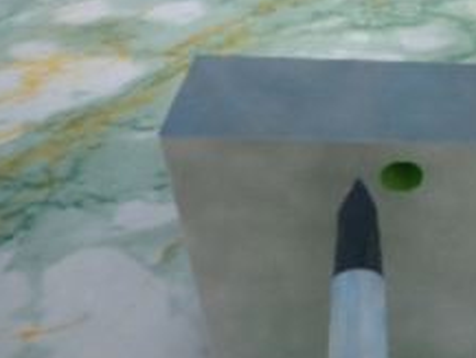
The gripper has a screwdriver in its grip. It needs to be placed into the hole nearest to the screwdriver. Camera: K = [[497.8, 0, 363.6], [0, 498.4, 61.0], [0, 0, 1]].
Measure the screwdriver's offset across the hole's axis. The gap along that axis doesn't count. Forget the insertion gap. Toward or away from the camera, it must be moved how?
Away from the camera
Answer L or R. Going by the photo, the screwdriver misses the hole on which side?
L
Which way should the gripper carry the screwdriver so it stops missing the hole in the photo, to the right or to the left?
It should carry it to the right.
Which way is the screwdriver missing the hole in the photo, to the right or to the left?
It's missing it to the left.
